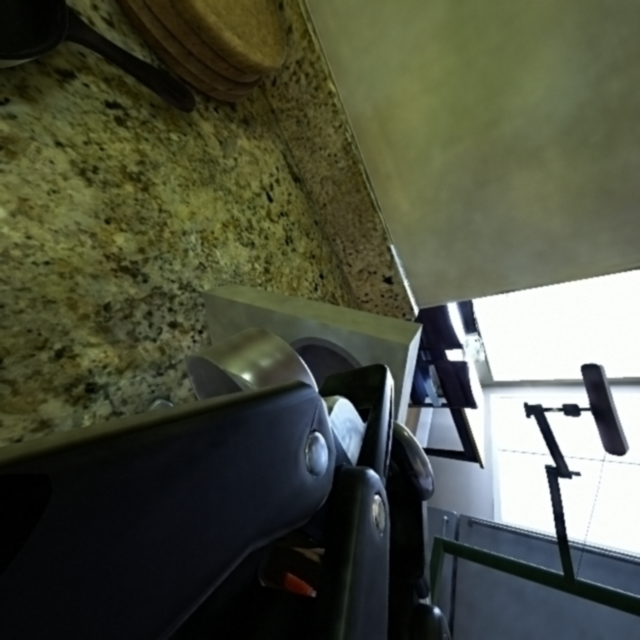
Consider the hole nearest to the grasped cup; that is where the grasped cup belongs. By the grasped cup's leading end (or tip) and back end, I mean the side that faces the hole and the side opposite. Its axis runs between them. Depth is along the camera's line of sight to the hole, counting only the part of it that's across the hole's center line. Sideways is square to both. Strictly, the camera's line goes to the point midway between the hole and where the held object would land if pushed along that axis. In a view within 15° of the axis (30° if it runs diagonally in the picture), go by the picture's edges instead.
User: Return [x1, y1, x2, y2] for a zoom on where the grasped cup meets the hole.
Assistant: [150, 160, 430, 440]
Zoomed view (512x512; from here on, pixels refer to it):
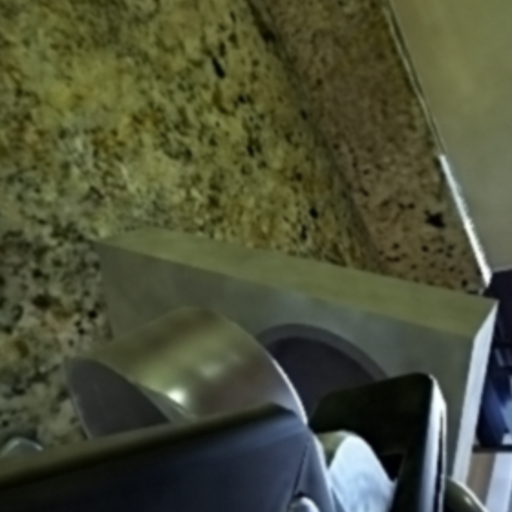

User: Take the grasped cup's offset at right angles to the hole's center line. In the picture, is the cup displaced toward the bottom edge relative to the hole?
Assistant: No

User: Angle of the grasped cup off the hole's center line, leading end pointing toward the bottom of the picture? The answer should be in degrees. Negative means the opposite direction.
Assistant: -1

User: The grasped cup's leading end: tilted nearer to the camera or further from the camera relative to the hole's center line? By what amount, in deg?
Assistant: Nearer, 10°

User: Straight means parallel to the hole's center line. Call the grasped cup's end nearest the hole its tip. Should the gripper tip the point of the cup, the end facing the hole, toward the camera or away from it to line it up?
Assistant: Away from it
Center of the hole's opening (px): (317, 418)
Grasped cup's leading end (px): (233, 393)
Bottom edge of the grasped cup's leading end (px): (300, 469)
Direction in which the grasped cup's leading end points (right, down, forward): [0.59, -0.45, 0.67]
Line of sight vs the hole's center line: 47°
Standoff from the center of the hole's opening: 36.3 mm
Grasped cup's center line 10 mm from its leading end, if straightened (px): (212, 409)
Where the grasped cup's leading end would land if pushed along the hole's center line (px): (293, 345)
